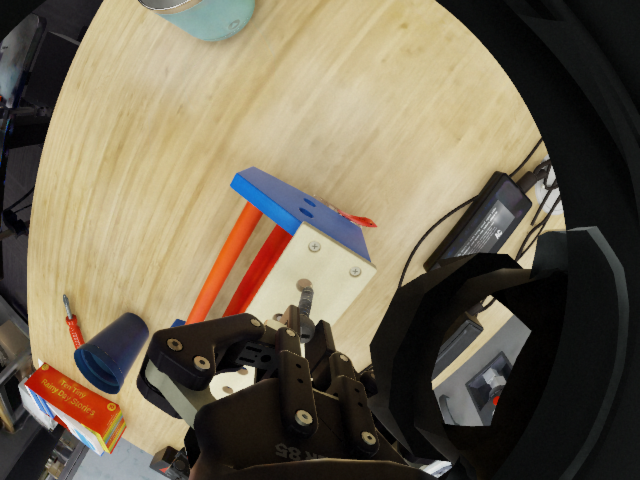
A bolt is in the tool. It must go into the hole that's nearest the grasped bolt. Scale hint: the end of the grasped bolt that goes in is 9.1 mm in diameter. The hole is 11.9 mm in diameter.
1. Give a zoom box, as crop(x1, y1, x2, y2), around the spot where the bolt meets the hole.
crop(270, 250, 370, 350)
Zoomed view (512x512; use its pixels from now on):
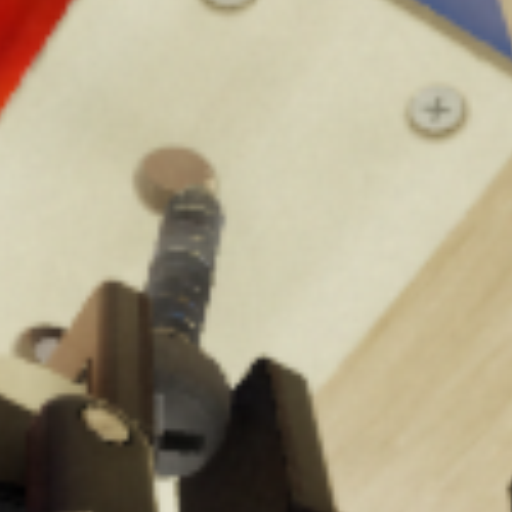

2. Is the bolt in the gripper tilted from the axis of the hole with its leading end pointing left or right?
Right

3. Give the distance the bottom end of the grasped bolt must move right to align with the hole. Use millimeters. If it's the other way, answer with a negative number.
-3.7

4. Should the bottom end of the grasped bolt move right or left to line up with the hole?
Left

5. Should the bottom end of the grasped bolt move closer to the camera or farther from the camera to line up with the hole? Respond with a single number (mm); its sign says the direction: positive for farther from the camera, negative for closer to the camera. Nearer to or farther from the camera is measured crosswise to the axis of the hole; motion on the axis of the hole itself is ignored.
+3.6

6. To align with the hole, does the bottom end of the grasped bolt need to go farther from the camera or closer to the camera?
Farther

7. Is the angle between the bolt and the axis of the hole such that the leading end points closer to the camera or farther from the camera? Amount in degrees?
Closer, 7°
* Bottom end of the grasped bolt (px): (198, 199)
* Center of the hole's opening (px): (175, 184)
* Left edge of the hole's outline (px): (136, 177)
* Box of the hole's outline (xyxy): [136, 149, 214, 217]
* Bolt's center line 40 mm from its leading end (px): (156, 379)
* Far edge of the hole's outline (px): (170, 217)
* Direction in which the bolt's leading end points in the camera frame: [0.10, -0.44, 0.89]
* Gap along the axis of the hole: 9.8 mm
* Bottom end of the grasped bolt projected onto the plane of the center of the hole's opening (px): (202, 168)
